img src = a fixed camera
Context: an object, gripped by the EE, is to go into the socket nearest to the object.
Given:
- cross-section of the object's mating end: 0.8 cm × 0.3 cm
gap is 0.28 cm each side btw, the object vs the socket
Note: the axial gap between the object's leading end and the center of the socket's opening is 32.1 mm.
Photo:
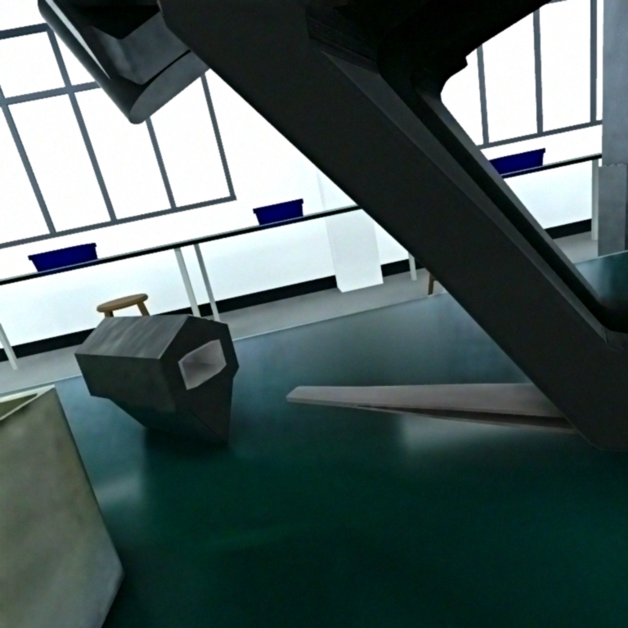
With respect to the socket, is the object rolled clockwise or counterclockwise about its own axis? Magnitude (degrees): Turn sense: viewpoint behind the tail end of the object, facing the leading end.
0°

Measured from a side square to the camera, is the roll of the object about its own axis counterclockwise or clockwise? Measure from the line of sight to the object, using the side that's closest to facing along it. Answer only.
Counterclockwise

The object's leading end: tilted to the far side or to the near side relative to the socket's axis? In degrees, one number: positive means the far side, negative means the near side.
5

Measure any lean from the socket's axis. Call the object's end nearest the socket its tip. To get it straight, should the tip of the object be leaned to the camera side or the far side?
Lean it 5° to the camera side.

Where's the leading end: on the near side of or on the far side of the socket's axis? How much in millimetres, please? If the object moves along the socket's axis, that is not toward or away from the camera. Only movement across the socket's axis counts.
1 mm to the near side

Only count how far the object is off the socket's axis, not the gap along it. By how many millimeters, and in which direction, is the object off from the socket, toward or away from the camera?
1 mm toward the camera

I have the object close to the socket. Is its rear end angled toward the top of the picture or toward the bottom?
Top

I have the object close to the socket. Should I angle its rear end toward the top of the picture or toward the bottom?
Bottom

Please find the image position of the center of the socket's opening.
(203, 363)

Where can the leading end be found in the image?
(293, 393)

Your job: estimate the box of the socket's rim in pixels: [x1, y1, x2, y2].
[180, 340, 224, 388]

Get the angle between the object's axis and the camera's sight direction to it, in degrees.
50

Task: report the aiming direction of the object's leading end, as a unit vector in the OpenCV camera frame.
[-0.80, 0.09, 0.60]

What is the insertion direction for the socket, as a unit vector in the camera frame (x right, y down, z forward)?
[-0.85, 0.02, 0.53]

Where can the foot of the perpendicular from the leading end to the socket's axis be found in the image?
(297, 369)

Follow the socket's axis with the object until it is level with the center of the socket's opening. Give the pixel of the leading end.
(199, 383)

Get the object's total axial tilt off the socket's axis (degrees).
6
